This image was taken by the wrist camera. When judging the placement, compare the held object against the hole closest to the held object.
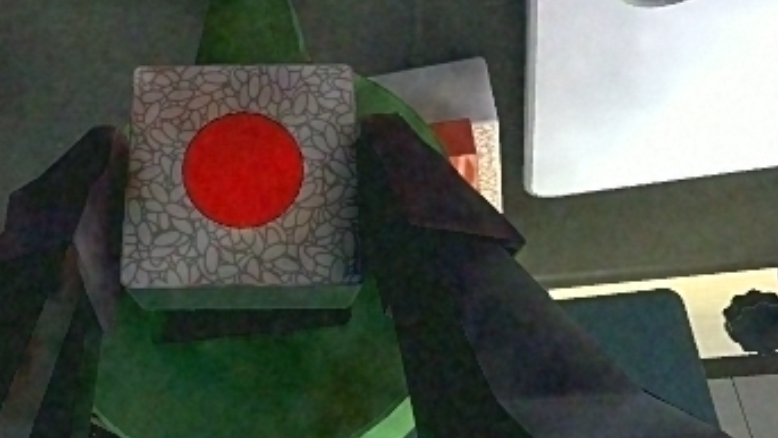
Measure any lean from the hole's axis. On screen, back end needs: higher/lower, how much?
Higher, 9.8°
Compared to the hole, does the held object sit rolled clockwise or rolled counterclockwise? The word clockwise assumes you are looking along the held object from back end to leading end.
clockwise
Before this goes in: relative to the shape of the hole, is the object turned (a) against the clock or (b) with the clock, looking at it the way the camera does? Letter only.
b
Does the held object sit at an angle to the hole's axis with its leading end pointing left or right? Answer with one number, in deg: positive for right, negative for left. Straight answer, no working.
-15.3
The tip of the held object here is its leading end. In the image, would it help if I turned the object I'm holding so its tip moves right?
Yes
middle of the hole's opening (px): [247, 236]
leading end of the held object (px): [246, 205]
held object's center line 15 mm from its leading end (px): [243, 179]
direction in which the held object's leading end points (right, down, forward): [0.01, 0.42, 0.91]
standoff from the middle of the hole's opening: 11.6 mm
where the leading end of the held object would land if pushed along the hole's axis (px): [263, 231]
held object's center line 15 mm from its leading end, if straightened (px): [219, 166]
